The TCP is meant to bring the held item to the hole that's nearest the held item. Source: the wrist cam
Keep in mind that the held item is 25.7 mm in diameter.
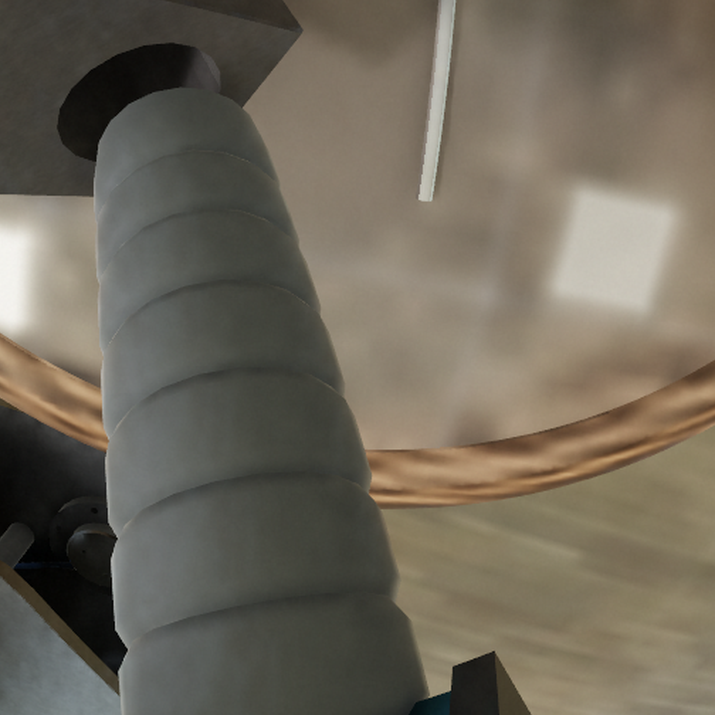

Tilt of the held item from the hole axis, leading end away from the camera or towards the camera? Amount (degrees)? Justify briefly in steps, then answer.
If it were straight, the held item would be seen about 58° from end-on
It's seen about 38° from end-on
Its tail end leans 58 - 38 = 20° towards the camera, so its leading end points away from the camera
Answer: 20° away
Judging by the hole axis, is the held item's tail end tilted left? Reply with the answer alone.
yes
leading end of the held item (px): (179, 158)
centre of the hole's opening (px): (141, 107)
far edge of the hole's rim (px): (161, 150)
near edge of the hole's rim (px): (115, 54)
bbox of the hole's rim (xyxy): [57, 42, 220, 162]
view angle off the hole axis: 53°
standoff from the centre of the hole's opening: 11.6 mm
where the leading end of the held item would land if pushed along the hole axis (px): (153, 102)
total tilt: 22°
